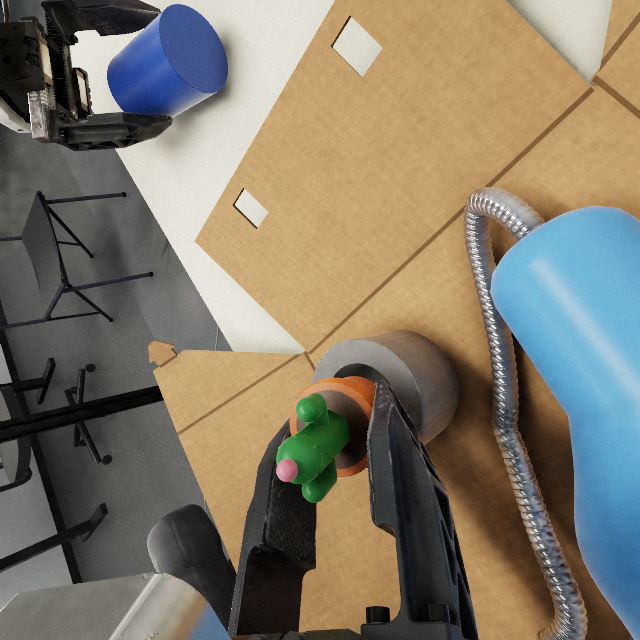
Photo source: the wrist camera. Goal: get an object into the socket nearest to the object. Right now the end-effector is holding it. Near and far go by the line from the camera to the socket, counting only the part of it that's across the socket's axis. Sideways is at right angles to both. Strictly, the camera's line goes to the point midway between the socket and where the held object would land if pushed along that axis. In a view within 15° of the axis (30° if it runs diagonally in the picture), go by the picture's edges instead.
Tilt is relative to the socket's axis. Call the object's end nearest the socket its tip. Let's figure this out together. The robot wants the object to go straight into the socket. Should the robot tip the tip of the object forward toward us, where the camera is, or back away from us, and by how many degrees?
Forward toward us, 14 degrees.

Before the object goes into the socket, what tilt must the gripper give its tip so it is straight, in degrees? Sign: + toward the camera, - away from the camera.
+14°

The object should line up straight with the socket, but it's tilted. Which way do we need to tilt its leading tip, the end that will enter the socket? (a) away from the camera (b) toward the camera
b

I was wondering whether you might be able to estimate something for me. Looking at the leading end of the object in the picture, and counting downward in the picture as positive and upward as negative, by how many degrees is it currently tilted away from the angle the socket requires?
-7°

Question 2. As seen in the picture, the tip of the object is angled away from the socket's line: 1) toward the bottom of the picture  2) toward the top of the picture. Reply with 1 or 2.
2

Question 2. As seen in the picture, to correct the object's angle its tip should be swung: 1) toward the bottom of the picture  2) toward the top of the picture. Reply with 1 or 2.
1
